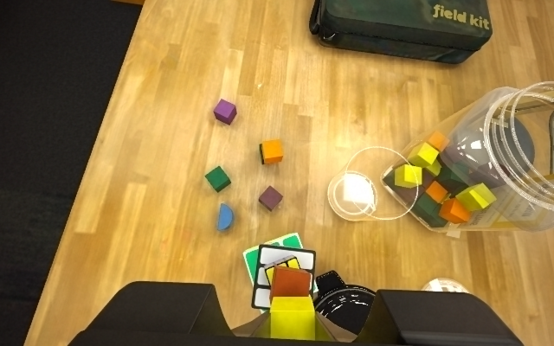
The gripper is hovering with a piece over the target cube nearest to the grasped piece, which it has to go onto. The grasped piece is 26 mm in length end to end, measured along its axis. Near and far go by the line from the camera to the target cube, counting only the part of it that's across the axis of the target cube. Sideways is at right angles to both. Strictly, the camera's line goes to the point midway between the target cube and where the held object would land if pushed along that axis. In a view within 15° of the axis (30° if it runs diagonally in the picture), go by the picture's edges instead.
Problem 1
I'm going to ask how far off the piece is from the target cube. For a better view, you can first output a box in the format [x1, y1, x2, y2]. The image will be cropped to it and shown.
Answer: [220, 236, 330, 346]
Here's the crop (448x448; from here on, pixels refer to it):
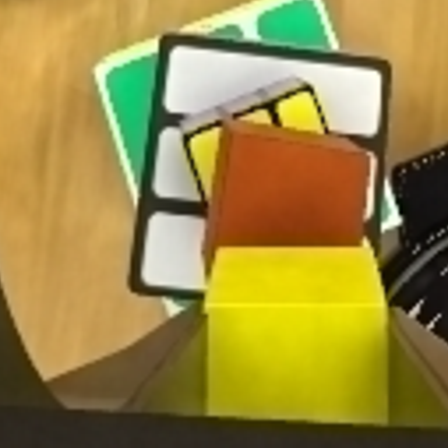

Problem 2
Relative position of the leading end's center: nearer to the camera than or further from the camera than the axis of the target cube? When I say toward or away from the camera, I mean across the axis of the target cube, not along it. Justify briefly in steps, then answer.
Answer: Leading end at x=296, y=331, target cube at x=291, y=221
Gap along the axis ≈ 7.7 mm
Pushed straight on, it lands at x=290, y=317
Its miss has a component of 80.4 px further from the camera
Scale that way ≈ 6.32 px/mm
Offset = 80.4 / 6.32 = 12.7 mm
=> further

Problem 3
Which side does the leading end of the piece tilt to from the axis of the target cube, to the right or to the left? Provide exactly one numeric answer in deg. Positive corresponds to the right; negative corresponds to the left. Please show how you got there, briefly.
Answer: Leading end at x=296, y=331
20 mm back along its center line: x=297, y=389
If it were straight, that would be at x=316, y=377
The difference has a component of 22.7 px to the left
At about 7.31 px/mm, that's 22.7 / 7.31 = 3.1 mm
Its back end leans asin(3.1 / 20) = 9° that way, so its leading end points to the right
=> 9

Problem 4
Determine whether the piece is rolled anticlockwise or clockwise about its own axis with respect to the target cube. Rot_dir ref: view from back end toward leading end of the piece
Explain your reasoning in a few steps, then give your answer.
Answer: Across its leading end, its midline runs from x=217, y=331 to x=376, y=332
Matched to the target cube, that would run from x=219, y=315 to x=376, y=348
So it's rolled about 10° anticlockwise
=> anticlockwise

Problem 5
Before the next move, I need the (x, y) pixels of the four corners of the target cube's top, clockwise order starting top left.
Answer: x=230, y=130, x=373, y=154, x=355, y=316, x=205, y=292

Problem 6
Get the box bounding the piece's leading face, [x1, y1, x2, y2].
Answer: [216, 245, 380, 421]

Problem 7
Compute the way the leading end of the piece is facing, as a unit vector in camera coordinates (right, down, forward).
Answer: [0.06, 0.19, 0.98]
